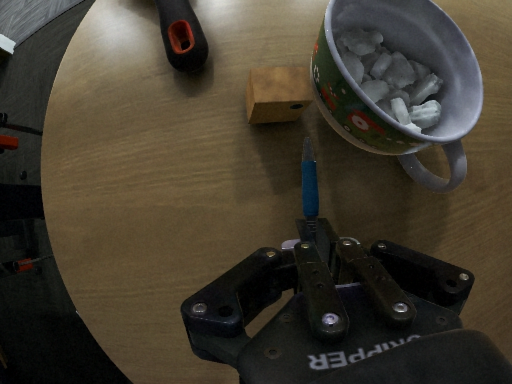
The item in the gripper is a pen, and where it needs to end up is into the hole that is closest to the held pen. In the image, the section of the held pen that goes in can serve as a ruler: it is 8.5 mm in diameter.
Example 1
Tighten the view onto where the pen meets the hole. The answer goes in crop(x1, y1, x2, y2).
crop(250, 80, 370, 200)
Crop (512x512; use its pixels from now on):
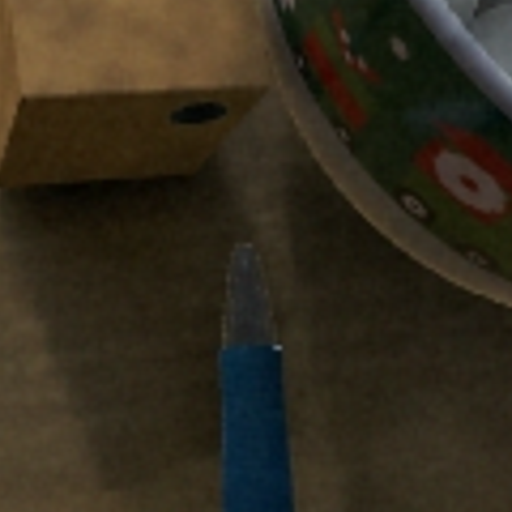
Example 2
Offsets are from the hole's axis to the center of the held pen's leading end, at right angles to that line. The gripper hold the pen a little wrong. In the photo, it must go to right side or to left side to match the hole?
Left side
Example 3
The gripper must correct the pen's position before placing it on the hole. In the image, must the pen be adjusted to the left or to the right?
To the left
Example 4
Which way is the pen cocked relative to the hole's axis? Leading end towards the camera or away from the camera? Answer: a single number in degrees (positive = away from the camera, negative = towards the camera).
2
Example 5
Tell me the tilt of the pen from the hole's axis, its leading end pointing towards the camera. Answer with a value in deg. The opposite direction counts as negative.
-2
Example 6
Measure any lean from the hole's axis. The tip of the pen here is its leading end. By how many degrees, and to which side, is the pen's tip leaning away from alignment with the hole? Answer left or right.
5 degrees, right
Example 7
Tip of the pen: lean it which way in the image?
Left
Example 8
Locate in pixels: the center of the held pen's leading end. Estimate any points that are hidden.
(244,246)
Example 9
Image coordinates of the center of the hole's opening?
(198,113)
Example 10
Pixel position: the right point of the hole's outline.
(228,109)
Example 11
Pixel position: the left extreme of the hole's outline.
(168,118)
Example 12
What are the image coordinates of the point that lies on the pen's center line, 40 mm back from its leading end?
(255,493)
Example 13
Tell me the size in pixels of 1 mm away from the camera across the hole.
2.0
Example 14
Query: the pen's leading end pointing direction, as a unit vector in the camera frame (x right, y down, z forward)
[-0.02, -1.00, 0.03]
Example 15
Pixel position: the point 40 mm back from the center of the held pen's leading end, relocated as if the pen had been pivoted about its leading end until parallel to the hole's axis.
(278,491)
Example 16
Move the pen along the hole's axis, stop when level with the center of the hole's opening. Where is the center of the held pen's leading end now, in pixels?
(223,120)
